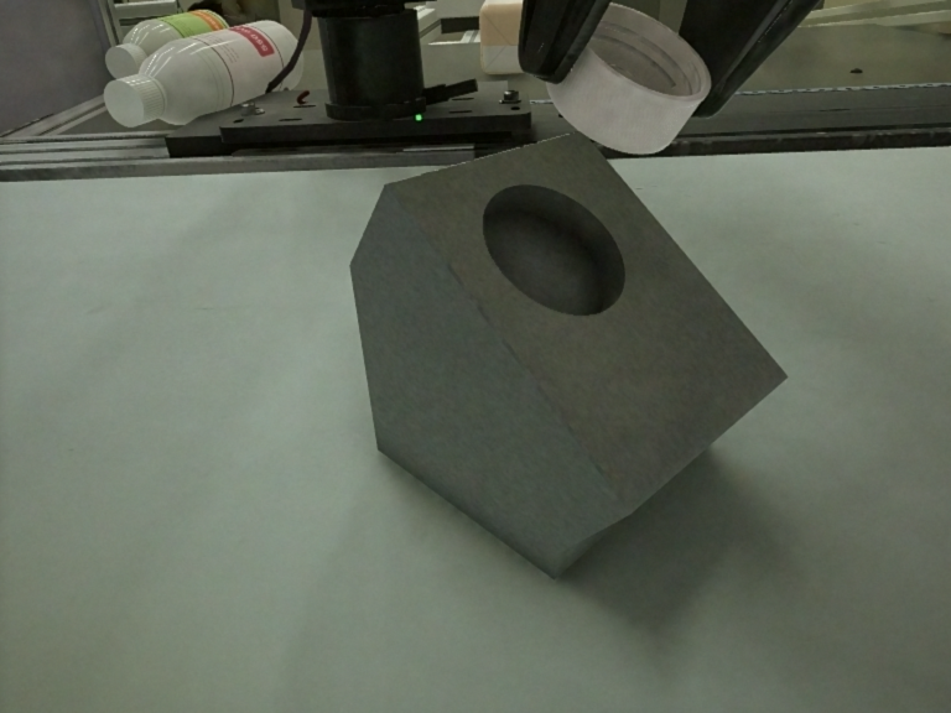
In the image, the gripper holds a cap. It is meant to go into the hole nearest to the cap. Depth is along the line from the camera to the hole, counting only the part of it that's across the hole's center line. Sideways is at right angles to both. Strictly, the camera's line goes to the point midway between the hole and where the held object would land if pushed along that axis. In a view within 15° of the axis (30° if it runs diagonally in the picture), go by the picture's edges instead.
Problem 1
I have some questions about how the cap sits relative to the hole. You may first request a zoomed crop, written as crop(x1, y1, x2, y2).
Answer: crop(370, 0, 790, 420)
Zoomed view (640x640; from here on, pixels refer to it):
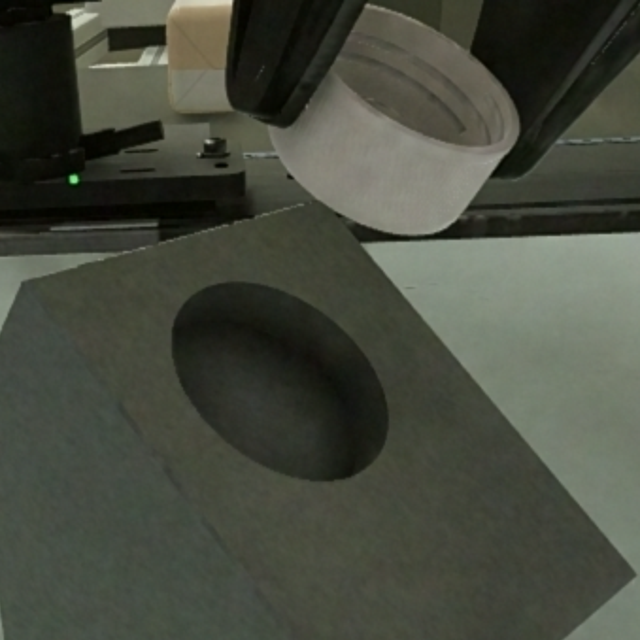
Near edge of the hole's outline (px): (233, 447)
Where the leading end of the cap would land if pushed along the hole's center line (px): (292, 263)
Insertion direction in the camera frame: [-0.40, 0.49, 0.78]
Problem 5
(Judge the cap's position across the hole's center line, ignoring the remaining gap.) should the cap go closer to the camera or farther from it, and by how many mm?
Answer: closer to the camera, 22.0 mm
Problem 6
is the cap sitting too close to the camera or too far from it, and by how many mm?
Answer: too far from the camera, 22.0 mm
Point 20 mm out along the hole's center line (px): (363, 276)
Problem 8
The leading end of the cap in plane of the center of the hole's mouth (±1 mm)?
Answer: No
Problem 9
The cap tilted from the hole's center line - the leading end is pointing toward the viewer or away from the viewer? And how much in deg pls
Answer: Toward, 1°
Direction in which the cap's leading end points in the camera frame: [-0.34, 0.55, 0.76]
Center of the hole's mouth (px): (283, 376)
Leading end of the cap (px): (362, 166)
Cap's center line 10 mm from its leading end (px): (399, 102)
